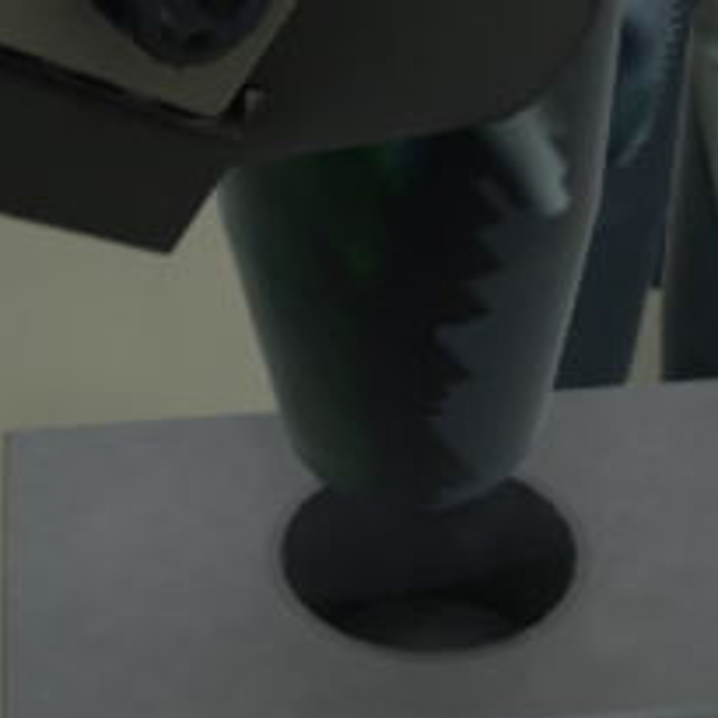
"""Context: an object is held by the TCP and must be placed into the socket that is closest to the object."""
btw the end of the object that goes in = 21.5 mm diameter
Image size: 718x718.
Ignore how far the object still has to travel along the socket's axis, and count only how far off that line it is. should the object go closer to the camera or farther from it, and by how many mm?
closer to the camera, 1 mm
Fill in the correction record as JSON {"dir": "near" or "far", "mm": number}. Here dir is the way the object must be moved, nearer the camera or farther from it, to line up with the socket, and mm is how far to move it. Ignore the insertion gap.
{"dir": "near", "mm": 1}
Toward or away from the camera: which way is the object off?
Away from the camera
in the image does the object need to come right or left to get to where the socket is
right
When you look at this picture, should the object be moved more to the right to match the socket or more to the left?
right
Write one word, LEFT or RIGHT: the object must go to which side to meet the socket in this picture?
RIGHT
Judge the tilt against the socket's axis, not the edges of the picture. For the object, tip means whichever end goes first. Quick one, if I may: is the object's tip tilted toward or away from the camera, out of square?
Away
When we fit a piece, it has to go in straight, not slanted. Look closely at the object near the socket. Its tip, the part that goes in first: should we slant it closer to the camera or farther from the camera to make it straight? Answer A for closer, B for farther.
A
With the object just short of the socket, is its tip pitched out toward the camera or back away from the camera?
Back away from the camera
